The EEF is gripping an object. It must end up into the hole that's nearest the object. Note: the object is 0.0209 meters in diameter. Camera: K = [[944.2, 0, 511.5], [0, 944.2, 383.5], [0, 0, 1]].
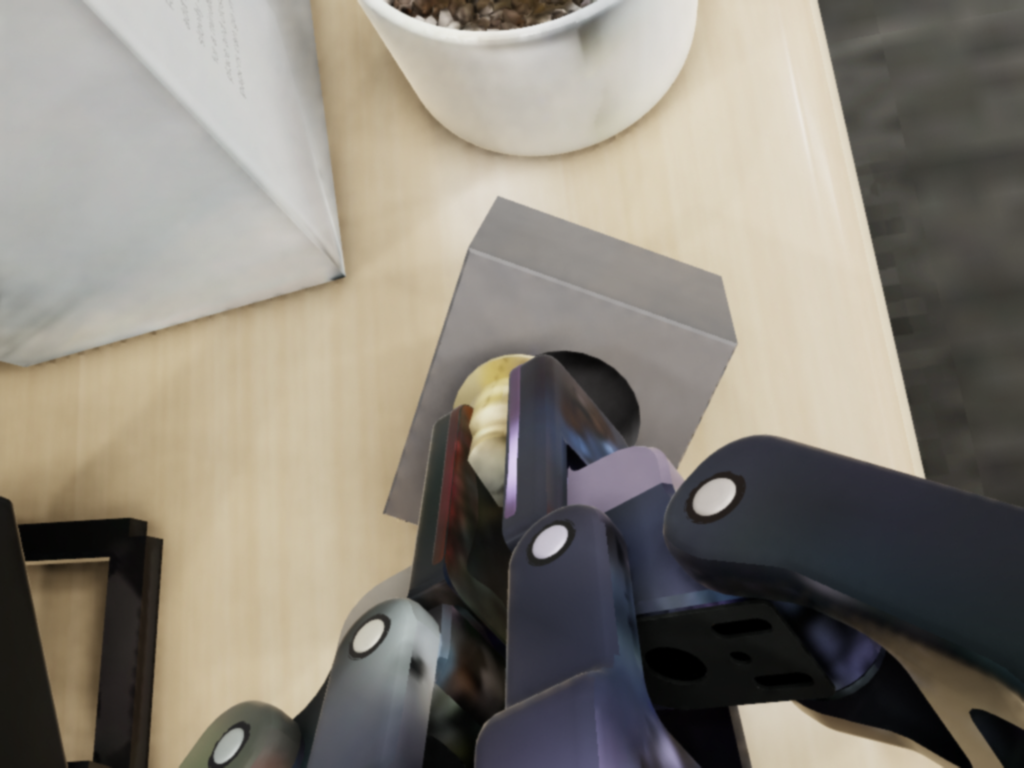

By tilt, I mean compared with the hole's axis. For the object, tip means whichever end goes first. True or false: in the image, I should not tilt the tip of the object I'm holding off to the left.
False
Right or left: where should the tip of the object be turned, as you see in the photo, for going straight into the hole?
left
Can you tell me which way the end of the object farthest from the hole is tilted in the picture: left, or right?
Left
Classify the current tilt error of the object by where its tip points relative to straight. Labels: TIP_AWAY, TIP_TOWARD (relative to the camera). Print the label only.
TIP_AWAY
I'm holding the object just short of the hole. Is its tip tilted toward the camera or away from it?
Away from the camera.
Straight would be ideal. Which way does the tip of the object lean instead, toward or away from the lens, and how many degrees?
Away from the lens, 8.1°
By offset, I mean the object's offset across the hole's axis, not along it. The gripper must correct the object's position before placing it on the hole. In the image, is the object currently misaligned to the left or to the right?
To the left
